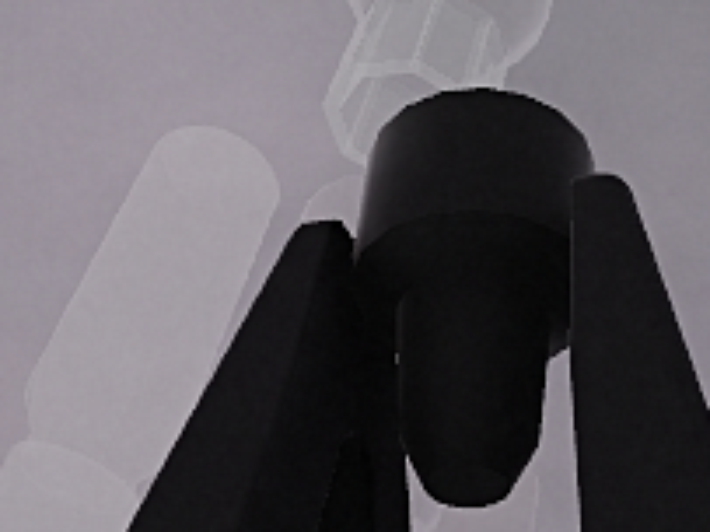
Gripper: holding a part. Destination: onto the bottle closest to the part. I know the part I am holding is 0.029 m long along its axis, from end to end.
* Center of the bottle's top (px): (404, 125)
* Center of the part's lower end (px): (481, 174)
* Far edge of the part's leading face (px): (459, 248)
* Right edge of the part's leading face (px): (591, 193)
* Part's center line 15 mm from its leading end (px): (472, 318)
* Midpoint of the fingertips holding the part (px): (473, 243)
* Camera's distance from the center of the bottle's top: 9.2 cm
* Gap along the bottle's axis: 2.6 mm
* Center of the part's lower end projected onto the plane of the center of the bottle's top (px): (486, 153)
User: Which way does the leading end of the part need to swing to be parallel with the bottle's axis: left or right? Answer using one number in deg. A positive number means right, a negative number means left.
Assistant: 5.9
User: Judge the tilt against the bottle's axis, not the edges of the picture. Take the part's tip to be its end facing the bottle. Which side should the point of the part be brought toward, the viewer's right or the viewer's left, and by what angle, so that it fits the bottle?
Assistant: The viewer's right, 5.9°
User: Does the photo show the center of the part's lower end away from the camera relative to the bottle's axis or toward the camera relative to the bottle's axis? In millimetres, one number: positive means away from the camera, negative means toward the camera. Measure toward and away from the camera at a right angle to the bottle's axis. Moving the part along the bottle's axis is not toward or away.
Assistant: 0.6
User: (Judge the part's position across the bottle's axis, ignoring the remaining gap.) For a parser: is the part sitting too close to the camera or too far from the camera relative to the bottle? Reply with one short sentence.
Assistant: It is too far from the camera.
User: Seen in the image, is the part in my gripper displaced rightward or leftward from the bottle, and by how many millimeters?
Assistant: Rightward, 7.1 mm
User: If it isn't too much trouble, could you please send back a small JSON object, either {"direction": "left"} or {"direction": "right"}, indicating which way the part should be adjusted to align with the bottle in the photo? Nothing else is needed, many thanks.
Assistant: {"direction": "left"}
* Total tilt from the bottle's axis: 6.0°
